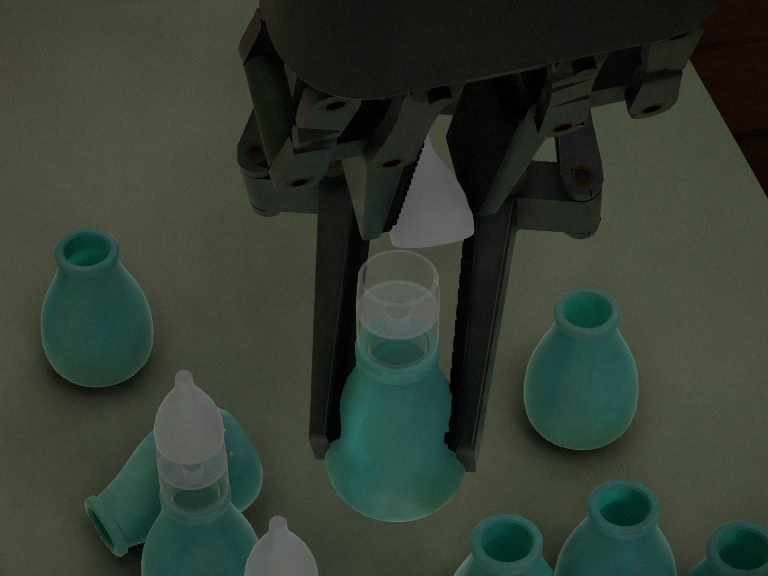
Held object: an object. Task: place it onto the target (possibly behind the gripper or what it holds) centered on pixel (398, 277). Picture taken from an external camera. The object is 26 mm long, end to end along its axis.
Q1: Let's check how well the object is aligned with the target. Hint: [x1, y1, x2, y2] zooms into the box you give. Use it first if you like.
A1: [330, 90, 580, 340]
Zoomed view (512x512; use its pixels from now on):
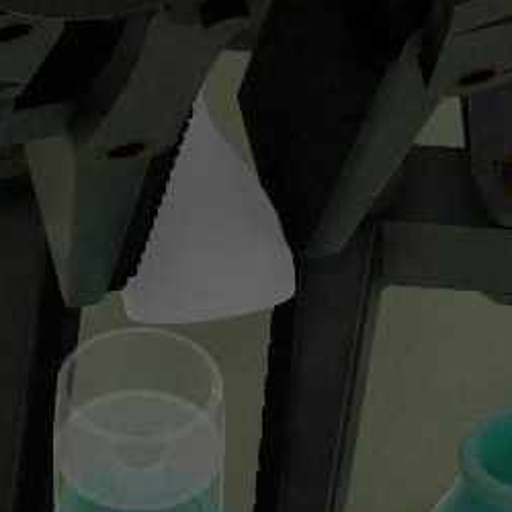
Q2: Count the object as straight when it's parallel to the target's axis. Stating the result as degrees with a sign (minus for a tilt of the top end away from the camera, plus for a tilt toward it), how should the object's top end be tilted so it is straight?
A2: +33°
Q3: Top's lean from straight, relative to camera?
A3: 33° away from the camera.
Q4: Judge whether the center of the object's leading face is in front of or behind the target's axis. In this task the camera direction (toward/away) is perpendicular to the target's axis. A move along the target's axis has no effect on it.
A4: Behind
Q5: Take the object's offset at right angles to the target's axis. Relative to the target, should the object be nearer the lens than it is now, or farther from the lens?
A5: Nearer
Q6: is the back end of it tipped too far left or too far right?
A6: left
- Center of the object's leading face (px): (211, 303)
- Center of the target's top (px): (139, 383)
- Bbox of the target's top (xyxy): [56, 325, 222, 442]
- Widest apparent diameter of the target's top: 166 px
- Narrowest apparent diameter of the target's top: 117 px
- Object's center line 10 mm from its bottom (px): (199, 218)
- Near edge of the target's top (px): (139, 442)
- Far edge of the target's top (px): (140, 324)
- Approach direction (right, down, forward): [0.01, 0.71, 0.71]
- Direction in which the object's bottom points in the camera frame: [0.14, 0.97, 0.21]
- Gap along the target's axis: 9.5 mm
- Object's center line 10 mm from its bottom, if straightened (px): (211, 239)
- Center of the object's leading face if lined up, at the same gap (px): (139, 324)
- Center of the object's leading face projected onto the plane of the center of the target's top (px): (210, 362)
